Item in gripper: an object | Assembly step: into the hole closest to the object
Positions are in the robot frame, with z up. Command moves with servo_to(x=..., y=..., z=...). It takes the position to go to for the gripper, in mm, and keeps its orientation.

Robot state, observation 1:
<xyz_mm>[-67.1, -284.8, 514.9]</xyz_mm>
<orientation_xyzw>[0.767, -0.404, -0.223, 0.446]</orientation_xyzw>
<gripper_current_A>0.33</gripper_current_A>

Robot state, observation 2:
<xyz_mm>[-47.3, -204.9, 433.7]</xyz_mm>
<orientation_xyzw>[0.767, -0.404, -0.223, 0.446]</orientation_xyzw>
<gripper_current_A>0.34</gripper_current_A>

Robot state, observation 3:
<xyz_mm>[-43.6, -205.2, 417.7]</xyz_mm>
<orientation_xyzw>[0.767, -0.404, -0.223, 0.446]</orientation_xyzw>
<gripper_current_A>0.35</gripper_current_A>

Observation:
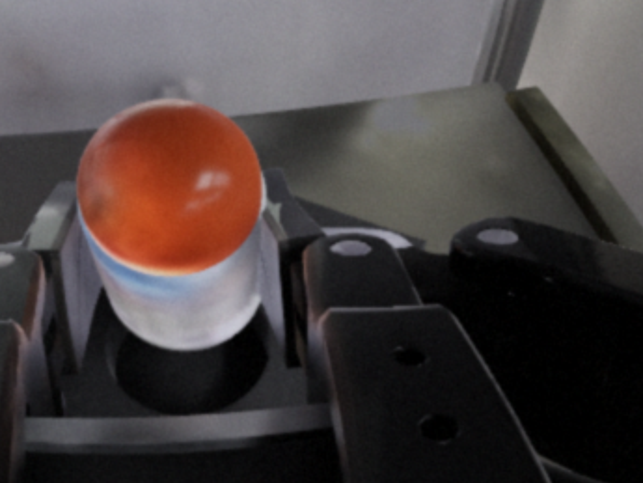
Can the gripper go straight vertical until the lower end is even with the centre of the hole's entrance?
servo_to(x=-43.6, y=-205.2, z=411.3)

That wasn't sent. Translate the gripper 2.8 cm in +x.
servo_to(x=-15.6, y=-205.2, z=417.7)
